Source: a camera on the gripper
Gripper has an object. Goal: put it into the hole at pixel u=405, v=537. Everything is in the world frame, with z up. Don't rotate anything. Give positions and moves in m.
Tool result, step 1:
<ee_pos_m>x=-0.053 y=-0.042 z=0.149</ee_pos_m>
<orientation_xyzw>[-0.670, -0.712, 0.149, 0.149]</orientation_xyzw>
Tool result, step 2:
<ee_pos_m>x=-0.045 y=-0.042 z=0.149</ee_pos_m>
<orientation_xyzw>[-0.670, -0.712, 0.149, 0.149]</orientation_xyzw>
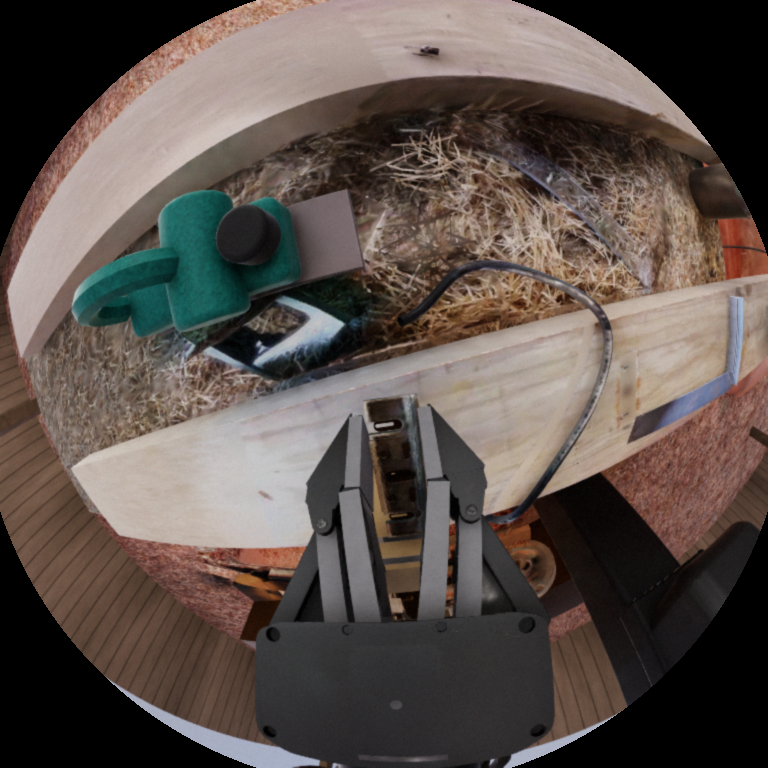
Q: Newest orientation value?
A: [-0.670, -0.712, 0.149, 0.149]
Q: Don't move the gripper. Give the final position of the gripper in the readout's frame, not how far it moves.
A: x=-0.045 y=-0.042 z=0.149
